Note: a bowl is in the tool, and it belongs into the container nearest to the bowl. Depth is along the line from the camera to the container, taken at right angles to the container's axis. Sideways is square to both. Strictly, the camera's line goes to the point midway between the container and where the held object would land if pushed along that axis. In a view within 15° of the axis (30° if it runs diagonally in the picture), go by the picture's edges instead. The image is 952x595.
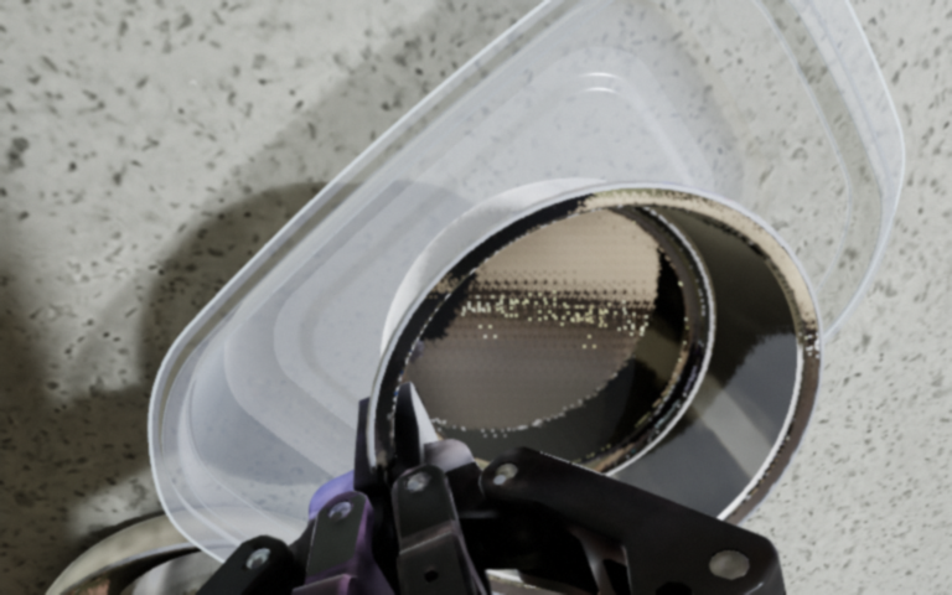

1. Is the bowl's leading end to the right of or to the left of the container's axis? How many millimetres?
Left, 0.2 mm

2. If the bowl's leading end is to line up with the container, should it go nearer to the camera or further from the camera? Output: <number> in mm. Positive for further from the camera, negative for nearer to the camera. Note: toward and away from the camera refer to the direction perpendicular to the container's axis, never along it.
8.5

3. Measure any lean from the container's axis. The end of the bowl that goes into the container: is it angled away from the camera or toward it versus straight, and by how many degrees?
Away from the camera, 6°

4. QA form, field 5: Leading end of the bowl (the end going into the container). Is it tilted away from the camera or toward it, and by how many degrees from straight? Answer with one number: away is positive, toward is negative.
6°

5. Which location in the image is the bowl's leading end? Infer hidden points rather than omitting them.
[550, 341]

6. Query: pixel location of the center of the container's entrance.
[554, 346]

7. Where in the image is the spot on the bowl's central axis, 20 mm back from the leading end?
[574, 373]

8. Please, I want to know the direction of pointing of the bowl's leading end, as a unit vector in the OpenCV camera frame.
[-0.23, -0.36, 0.91]

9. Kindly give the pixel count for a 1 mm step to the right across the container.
3.4

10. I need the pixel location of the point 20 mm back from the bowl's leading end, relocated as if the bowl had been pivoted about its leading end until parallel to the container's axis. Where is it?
[576, 380]

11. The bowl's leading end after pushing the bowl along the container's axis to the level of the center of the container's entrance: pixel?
[540, 327]

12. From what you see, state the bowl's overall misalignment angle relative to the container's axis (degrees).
7 degrees
